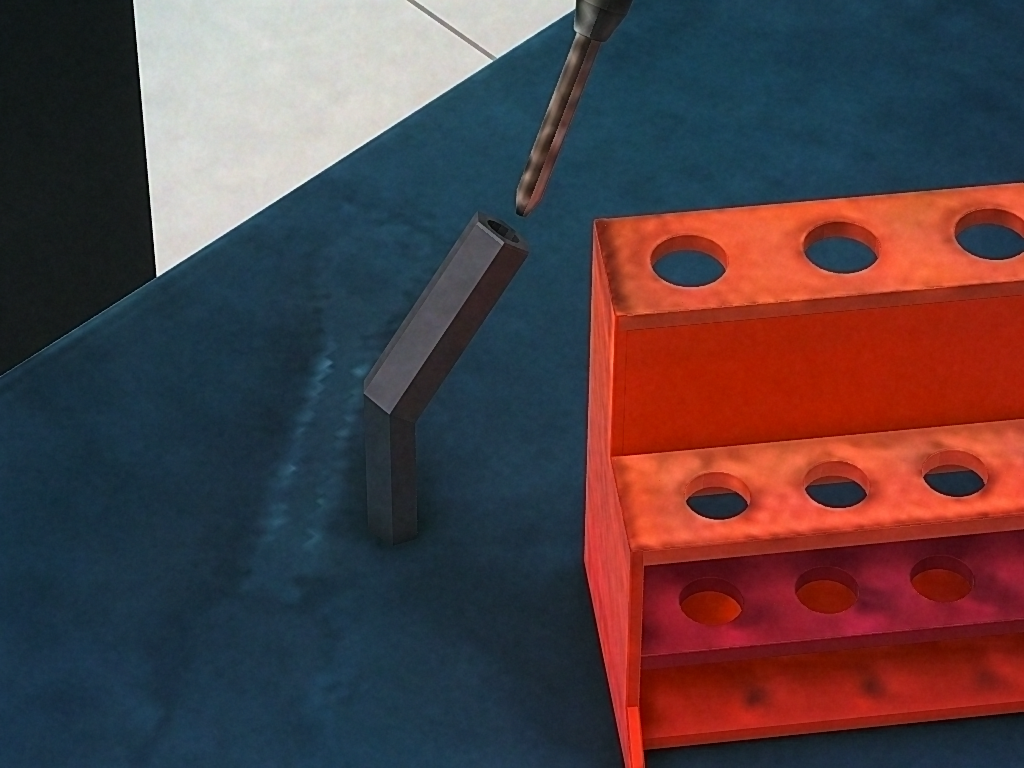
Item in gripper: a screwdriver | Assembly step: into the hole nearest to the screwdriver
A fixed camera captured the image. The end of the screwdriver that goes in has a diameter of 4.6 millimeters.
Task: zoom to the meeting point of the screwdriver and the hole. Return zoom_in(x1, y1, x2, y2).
zoom_in(390, 60, 630, 300)
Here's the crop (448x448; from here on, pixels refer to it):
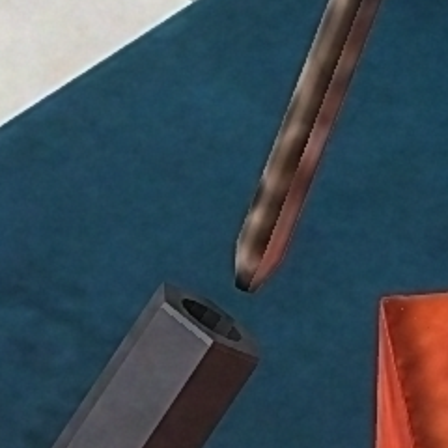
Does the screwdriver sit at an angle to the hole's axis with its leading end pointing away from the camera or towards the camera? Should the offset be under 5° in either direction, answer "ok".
ok
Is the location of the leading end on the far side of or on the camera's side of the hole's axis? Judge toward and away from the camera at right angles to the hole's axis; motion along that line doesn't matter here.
camera's side
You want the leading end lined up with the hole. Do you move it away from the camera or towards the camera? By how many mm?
3.1 mm away
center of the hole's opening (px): (211, 320)
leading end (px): (245, 289)
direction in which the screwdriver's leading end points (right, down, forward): [-0.35, 0.90, 0.27]
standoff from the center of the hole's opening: 5.1 mm
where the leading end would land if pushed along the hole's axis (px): (215, 332)
